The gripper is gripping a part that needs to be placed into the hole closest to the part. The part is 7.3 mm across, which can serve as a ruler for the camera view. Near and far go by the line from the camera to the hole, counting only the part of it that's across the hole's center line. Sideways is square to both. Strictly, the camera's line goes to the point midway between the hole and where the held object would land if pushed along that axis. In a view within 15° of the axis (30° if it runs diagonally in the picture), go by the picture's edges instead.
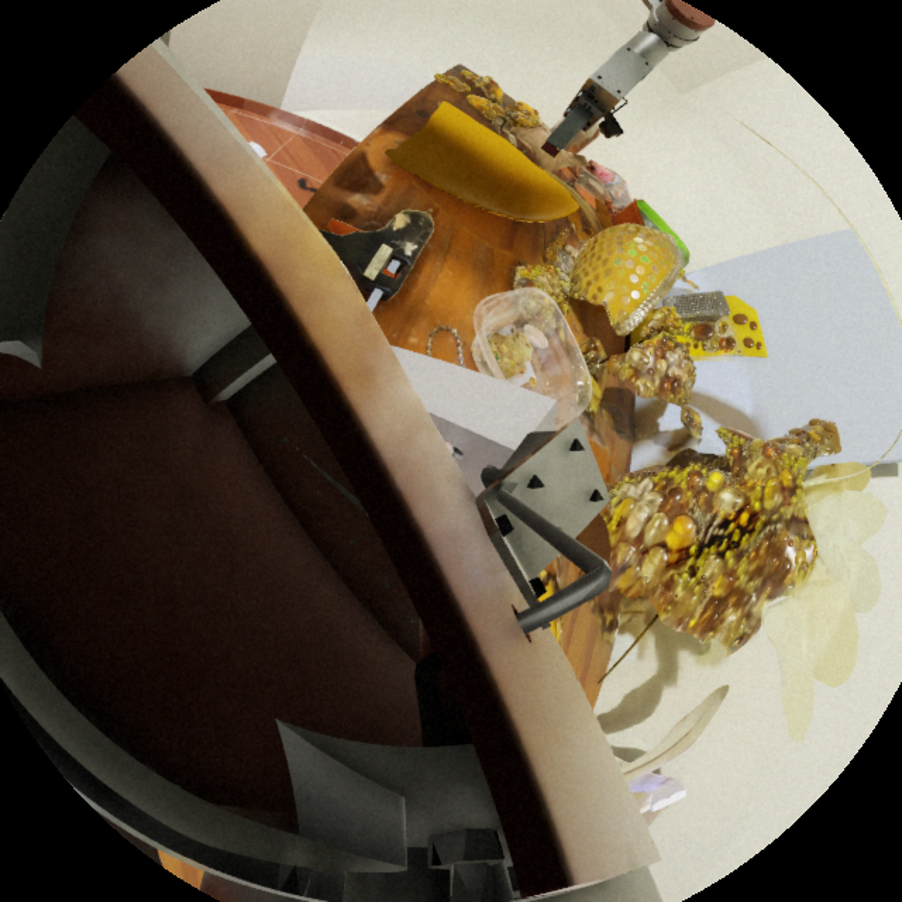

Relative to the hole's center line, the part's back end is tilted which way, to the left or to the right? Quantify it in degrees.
Hard to tell from this view: probably between 22.0° left and 5.0° right. I'd look again from closer, or from another side.
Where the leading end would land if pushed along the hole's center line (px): [450, 445]
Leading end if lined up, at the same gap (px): [456, 454]
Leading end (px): [449, 447]
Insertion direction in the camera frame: [0.61, -0.66, 0.44]
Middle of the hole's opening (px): [457, 453]

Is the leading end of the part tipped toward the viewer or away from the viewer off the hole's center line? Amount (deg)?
Hard to tell from this view: somewhere between 19.0° toward and 8.0° away. A closer look or another angle would help.

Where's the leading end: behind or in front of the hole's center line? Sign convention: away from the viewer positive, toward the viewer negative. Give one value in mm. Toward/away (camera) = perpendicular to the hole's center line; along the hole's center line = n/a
-1.3

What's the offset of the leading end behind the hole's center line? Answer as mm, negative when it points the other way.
-1.3
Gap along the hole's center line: 1.3 mm

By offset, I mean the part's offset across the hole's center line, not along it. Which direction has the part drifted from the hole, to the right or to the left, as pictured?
It has drifted to the left.

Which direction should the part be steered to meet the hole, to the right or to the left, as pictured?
It should be steered to the right.
